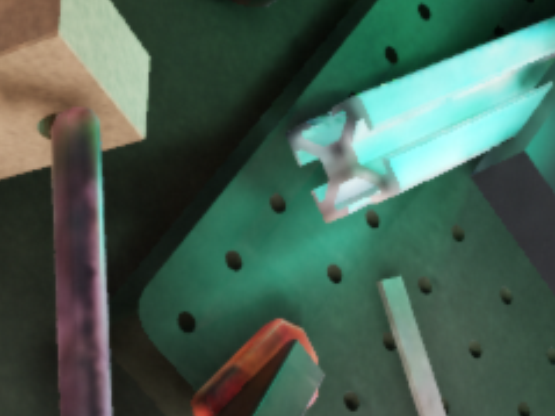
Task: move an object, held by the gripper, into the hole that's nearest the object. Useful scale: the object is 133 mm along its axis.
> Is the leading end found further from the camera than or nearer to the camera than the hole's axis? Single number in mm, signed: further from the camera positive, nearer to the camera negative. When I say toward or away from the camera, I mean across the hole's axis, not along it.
-8.9
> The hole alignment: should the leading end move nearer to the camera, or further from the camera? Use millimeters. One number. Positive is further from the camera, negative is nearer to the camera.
8.9
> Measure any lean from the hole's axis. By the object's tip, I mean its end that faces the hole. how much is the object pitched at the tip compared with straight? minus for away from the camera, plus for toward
+5.1°
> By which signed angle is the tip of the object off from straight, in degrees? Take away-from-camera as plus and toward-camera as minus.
-5.1°
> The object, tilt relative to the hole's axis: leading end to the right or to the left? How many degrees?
5.9° left
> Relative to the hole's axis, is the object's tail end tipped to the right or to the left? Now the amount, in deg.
5.9° right
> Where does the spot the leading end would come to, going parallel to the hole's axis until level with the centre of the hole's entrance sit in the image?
(76, 100)
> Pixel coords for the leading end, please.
(75, 115)
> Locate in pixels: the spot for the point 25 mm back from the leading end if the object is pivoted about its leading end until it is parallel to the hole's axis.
(66, 237)
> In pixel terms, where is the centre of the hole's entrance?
(64, 127)
